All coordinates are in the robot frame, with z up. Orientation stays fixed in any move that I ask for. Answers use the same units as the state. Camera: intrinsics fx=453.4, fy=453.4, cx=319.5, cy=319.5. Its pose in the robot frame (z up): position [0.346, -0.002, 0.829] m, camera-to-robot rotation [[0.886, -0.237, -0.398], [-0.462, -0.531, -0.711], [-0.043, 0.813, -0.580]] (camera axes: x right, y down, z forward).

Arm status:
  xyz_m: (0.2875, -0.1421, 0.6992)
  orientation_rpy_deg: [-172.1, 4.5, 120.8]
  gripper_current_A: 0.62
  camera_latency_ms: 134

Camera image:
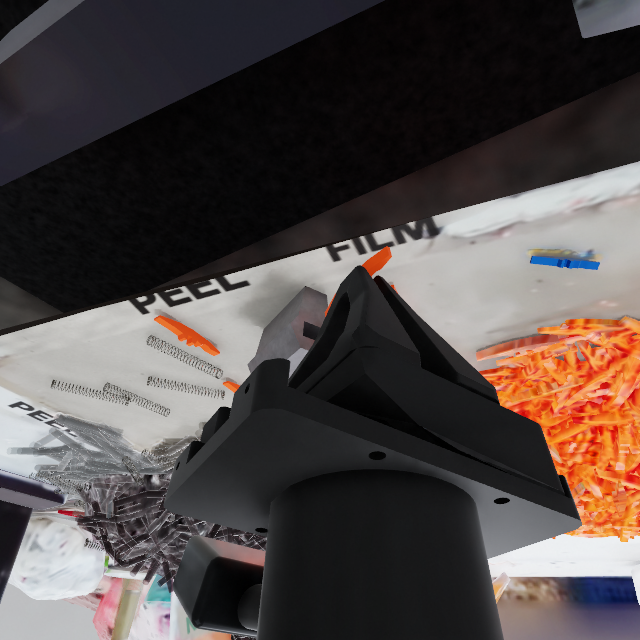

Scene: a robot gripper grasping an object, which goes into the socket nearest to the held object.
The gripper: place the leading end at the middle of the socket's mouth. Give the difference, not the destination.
(-0.0135, -0.0123, -0.0027)
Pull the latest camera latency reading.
134 ms
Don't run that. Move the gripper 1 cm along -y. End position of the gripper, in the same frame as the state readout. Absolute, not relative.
(0.2875, -0.1521, 0.6992)
